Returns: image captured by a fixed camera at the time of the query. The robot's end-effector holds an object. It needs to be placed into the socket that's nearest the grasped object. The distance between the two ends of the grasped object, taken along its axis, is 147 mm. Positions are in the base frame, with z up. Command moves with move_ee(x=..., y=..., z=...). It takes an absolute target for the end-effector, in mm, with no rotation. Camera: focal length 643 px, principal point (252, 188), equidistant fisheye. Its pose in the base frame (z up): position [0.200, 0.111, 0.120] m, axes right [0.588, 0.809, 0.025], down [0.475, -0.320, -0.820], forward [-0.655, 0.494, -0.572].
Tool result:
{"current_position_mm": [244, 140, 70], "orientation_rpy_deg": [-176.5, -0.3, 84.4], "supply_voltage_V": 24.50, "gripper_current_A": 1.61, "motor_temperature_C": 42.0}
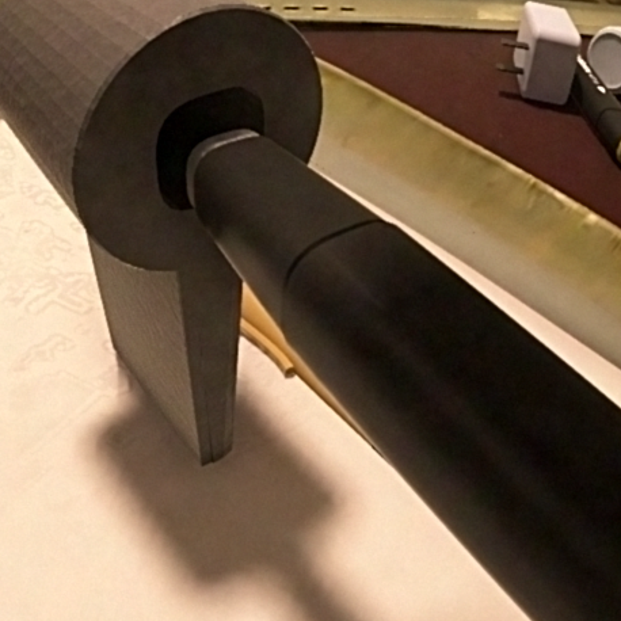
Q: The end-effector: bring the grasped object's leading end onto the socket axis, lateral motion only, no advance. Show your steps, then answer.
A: Now at [244, 140, 70]
Move by [0, 0, 2]
x: 244 + 0 = 244
y: 140 + 0 = 140
z: 70 + 2 = 72
=> move_ee(x=244, y=140, z=72)
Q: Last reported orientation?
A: [-176.5, -0.3, 84.4]
